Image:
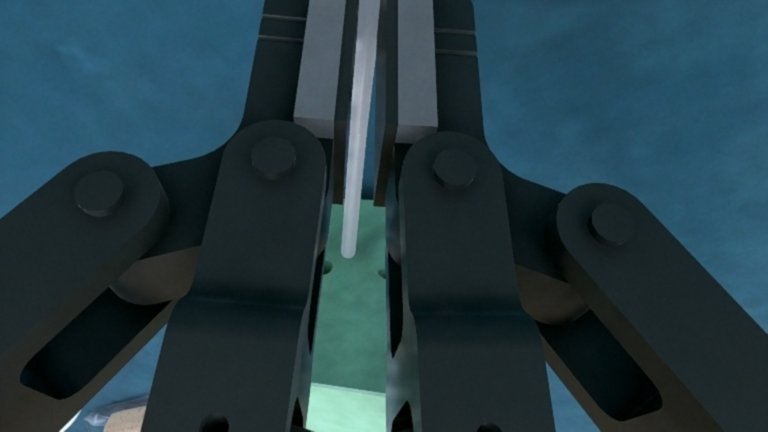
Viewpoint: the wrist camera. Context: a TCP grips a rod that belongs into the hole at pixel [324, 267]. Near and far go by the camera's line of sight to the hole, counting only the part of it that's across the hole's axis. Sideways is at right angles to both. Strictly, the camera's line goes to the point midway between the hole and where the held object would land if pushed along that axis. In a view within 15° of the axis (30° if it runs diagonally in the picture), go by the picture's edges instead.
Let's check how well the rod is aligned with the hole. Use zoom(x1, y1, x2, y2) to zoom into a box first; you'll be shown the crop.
zoom(290, 180, 400, 290)
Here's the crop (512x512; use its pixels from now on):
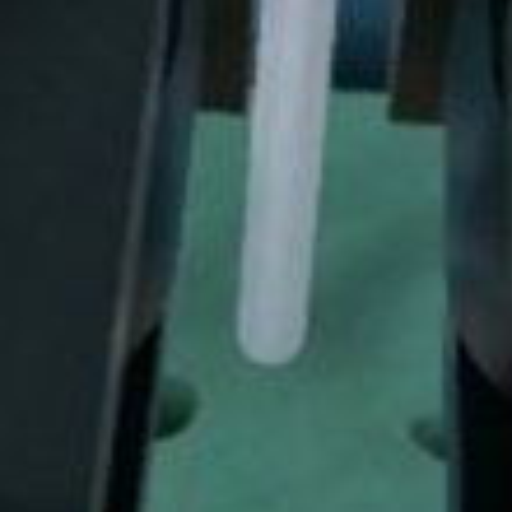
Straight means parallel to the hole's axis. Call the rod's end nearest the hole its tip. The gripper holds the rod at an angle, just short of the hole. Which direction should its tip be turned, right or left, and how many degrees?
Right, 11 degrees
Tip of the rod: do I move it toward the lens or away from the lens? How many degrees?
Toward the lens, 13°
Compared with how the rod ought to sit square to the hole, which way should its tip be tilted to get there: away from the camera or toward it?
Toward it
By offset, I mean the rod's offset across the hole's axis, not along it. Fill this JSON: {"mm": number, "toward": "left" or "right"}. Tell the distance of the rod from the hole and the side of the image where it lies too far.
{"mm": 8.5, "toward": "right"}
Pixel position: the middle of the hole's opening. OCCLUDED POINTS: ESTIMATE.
(160, 407)
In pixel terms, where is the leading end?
(270, 339)
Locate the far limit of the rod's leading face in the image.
(260, 311)
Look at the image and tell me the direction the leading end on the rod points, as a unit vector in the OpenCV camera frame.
[-0.09, 0.53, 0.84]
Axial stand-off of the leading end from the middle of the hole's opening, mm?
3.7 mm
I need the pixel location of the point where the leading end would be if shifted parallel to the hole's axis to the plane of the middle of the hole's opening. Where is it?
(282, 370)
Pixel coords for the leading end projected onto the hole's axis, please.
(146, 376)
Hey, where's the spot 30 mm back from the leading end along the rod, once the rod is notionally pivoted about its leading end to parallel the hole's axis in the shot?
(156, 35)
